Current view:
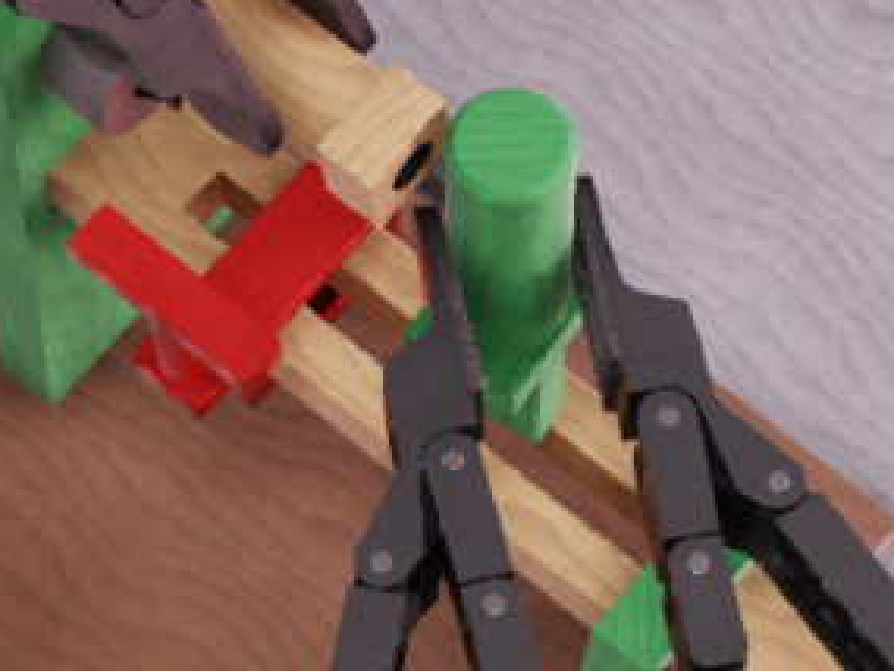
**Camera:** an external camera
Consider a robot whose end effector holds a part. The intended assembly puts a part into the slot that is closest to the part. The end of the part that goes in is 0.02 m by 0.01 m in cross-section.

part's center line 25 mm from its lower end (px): [507, 344]
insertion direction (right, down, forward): [0.06, 0.30, 0.95]
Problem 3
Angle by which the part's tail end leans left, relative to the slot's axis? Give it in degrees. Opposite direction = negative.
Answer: 0
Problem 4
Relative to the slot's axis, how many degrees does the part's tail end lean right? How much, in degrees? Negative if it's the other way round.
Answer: 0
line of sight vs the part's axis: 25°
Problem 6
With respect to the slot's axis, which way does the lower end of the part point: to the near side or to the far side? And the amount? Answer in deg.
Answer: near side, 4°
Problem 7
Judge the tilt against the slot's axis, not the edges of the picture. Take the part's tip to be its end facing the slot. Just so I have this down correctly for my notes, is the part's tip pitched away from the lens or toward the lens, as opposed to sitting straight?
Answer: Toward
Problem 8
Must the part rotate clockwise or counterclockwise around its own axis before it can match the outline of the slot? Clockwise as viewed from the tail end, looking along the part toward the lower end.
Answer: clockwise
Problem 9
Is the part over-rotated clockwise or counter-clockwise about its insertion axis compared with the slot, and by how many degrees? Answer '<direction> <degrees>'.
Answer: counter-clockwise 6
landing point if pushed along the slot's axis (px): [506, 407]
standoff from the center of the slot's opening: 3.3 mm
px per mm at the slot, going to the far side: 4.8
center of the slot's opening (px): [492, 417]
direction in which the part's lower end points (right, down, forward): [0.06, 0.37, 0.93]
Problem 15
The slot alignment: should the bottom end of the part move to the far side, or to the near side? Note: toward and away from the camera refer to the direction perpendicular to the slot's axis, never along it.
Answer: near side
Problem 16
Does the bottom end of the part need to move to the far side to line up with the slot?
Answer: no
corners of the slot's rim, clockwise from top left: [341, 265], [686, 533], [649, 575], [304, 305]
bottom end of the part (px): [506, 401]
